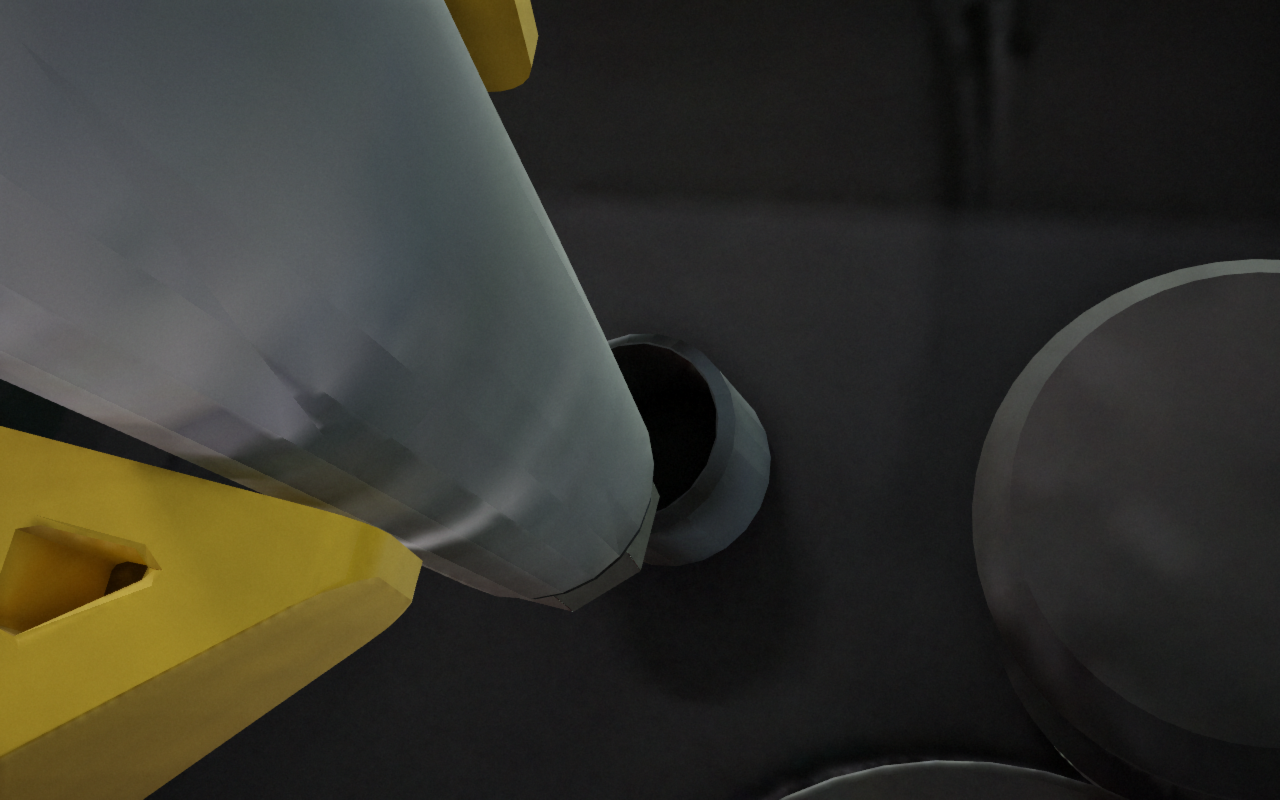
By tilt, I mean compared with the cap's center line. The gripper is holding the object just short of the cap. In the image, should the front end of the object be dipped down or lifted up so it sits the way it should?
down

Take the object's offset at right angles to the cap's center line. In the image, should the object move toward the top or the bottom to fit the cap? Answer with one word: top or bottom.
top

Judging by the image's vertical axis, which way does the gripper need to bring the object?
Up

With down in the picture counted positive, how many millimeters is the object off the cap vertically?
15 mm

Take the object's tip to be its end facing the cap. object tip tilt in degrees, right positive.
-13
